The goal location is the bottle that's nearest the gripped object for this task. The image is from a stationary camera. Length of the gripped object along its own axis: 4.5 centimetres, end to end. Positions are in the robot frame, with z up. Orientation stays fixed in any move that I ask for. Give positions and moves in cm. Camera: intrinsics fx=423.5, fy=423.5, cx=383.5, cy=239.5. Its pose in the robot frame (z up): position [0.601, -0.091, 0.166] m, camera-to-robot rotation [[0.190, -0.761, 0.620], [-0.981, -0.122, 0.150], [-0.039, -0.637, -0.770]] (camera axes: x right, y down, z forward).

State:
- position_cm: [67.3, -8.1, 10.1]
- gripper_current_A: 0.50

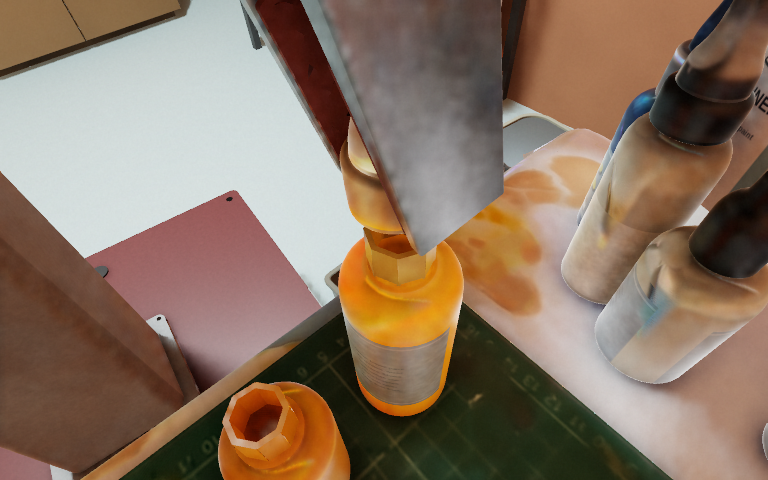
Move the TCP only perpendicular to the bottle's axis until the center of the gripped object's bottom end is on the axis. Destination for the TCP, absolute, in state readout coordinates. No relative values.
[66.9, -8.2, 10.1]
